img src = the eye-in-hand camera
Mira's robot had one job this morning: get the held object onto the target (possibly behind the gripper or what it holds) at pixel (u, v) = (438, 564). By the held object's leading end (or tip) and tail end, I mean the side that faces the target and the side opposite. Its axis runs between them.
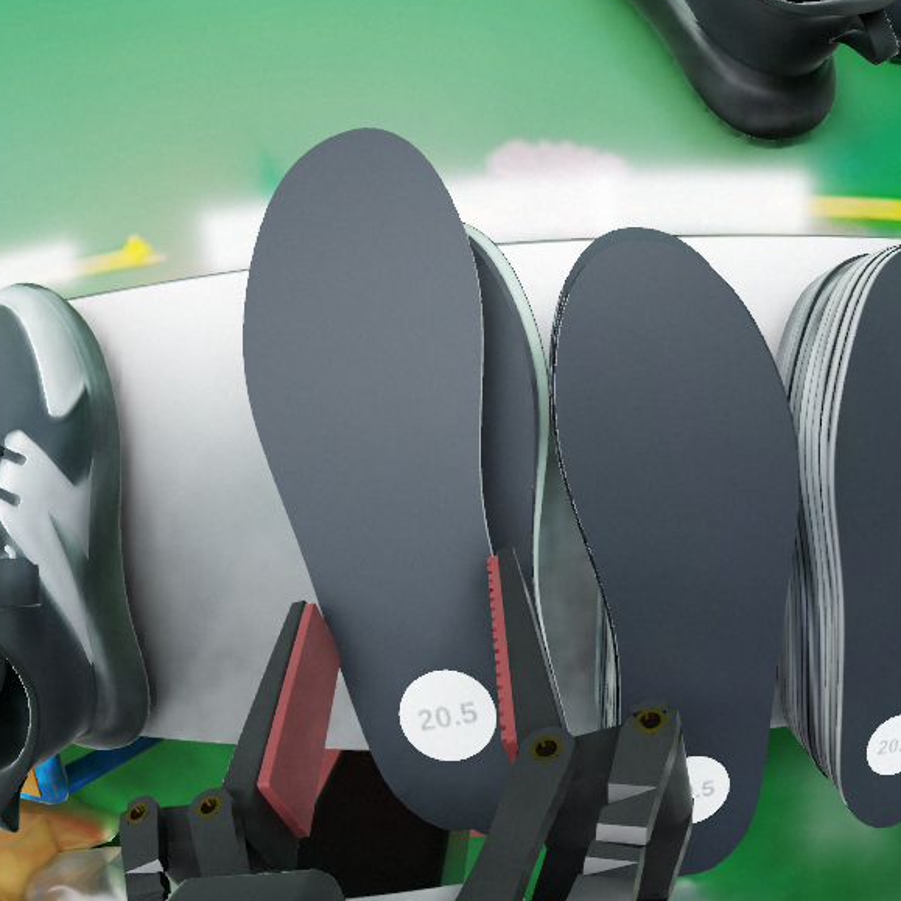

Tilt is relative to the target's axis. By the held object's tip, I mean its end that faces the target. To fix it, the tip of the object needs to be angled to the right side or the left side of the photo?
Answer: It needs to be angled to the left side.
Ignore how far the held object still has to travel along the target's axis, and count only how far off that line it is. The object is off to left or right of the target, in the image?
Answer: Left
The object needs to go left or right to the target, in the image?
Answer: Right
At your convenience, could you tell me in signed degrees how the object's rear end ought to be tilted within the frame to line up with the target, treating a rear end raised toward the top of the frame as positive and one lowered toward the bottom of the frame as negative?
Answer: -7°
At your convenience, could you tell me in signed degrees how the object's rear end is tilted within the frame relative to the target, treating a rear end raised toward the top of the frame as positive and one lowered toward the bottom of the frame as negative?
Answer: +7°
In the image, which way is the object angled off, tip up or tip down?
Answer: Tip down
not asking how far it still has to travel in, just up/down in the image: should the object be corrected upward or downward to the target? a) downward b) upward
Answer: a
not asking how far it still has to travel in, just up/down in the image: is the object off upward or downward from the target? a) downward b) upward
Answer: b
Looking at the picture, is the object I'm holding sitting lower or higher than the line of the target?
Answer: higher
